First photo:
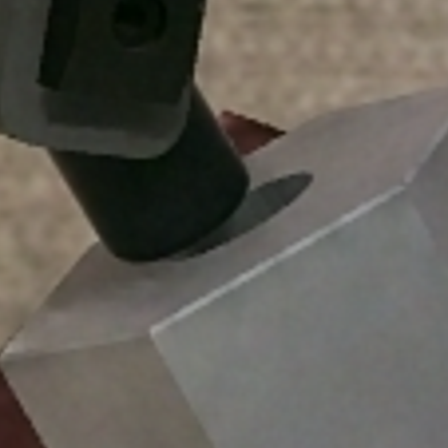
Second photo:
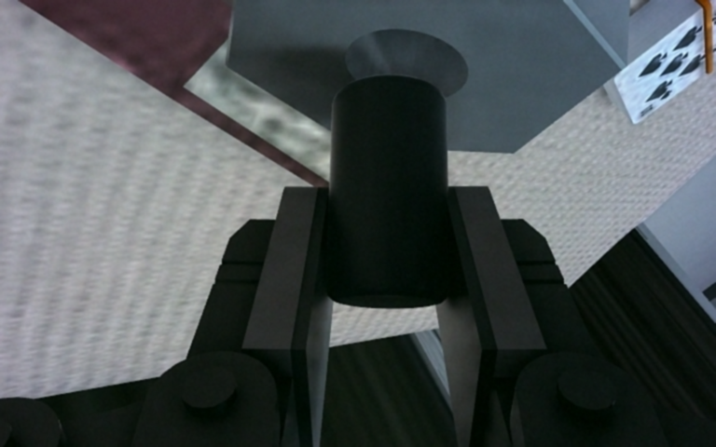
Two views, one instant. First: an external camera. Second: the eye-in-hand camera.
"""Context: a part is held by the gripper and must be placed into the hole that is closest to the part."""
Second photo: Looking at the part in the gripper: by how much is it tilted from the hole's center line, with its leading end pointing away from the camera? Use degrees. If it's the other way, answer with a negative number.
-4

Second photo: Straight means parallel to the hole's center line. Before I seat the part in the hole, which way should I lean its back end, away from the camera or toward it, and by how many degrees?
Toward the camera, by 4 degrees.

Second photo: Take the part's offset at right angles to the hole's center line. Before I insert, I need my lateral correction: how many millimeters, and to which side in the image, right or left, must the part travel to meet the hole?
1.7 mm, right

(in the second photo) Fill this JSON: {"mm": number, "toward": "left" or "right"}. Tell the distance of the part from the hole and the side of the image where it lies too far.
{"mm": 1.7, "toward": "left"}

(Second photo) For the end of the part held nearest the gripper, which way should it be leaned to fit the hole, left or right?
left

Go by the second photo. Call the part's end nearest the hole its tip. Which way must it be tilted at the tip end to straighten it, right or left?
right

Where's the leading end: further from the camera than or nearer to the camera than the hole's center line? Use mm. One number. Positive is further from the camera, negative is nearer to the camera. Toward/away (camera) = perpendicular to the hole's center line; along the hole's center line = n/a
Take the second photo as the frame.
5.0
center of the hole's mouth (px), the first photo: (237, 216)
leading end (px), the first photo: (184, 221)
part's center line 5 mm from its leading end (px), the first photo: (161, 184)
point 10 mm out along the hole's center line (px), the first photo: (192, 137)
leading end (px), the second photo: (389, 98)
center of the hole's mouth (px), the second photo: (405, 68)
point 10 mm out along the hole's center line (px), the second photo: (395, 127)
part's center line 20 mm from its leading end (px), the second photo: (387, 223)
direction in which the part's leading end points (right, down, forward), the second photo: [0.02, -0.97, 0.26]
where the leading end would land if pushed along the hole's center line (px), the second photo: (391, 84)
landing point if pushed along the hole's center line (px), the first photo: (195, 240)
